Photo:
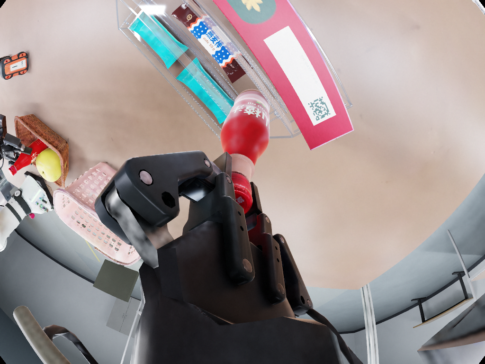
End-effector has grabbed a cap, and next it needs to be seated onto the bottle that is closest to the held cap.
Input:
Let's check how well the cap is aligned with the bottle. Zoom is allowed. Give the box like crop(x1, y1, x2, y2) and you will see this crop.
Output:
crop(180, 120, 280, 220)
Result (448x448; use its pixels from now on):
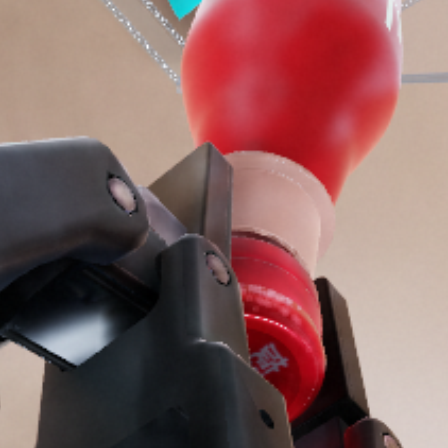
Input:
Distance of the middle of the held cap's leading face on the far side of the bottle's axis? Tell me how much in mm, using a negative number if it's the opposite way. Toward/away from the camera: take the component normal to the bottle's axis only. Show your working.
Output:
Leading end at (234, 307), bottle at (242, 282)
Gap along the axis ≈ 3.7 mm
Pushed straight on, it lands at (238, 292)
Its miss has a component of 11.3 px to the far side
Scale that way ≈ 4.41 px/mm
Offset = 11.3 / 4.41 = 2.6 mm
Answer: 2.6
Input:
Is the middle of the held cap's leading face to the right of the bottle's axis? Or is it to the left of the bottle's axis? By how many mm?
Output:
Left, 0.2 mm
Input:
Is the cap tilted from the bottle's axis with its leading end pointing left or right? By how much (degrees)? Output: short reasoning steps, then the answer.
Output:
Leading end at (234, 307)
10 mm back along its center line: (234, 343)
If it were straight, that would be at (224, 348)
The difference has a component of 8.0 px right
At about 6.29 px/mm, that's 8.0 / 6.29 = 1.3 mm
Its back end leans asin(1.3 / 10) = 7° that way, so its leading end points left
Answer: Left, 7 degrees
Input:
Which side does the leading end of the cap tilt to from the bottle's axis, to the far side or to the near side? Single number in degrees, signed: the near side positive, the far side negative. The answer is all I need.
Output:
-9
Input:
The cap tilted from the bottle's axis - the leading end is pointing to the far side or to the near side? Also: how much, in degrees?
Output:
Far side, 9 degrees
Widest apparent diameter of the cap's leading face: 168 px
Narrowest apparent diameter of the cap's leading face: 137 px
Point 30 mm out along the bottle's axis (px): (210, 414)
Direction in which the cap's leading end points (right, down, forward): [-0.03, -0.55, 0.84]
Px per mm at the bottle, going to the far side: 4.5
